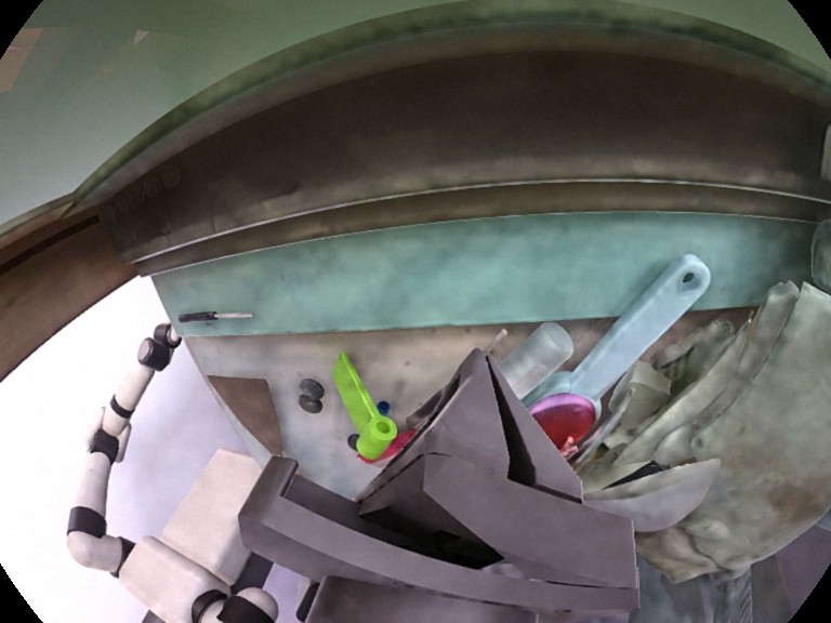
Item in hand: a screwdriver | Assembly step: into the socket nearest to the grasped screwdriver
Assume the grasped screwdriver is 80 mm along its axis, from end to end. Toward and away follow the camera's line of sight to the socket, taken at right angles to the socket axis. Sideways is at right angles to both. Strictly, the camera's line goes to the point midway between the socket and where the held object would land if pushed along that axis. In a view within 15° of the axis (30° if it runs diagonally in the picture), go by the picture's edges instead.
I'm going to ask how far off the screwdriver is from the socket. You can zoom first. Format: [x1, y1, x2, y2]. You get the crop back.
[330, 380, 440, 490]
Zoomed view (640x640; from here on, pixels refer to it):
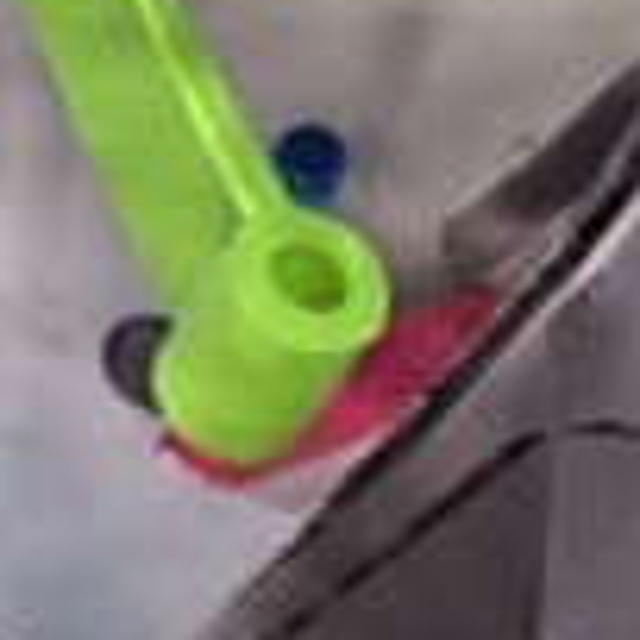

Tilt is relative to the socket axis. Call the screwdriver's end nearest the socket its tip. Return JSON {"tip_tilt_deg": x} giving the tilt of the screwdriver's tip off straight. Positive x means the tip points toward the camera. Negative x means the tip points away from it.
{"tip_tilt_deg": -3.8}

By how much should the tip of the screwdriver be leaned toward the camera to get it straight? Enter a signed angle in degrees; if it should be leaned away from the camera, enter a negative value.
3.8°

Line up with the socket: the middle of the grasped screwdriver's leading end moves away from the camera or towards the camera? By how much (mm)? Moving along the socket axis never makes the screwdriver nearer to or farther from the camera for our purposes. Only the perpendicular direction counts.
away, 2.6 mm

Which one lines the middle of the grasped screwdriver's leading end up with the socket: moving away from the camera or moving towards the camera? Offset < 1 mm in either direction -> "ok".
away

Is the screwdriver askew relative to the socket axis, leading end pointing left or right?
left

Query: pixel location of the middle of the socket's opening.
(308, 278)

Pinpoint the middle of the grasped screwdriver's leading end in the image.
(473, 245)

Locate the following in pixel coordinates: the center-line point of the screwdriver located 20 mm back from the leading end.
(595, 156)

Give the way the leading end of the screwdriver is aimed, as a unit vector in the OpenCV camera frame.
[-0.54, 0.61, 0.58]

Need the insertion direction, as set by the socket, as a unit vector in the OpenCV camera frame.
[-0.42, 0.76, 0.50]

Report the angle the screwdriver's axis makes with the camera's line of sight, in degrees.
41.5°

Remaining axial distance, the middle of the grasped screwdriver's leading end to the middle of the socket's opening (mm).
21.2 mm

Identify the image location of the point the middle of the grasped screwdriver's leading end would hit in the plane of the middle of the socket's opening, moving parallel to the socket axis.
(387, 357)

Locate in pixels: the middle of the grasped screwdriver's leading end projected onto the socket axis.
(386, 161)

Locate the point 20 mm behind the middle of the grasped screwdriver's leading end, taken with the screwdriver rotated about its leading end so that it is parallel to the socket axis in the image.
(566, 120)

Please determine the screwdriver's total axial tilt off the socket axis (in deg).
12.0°
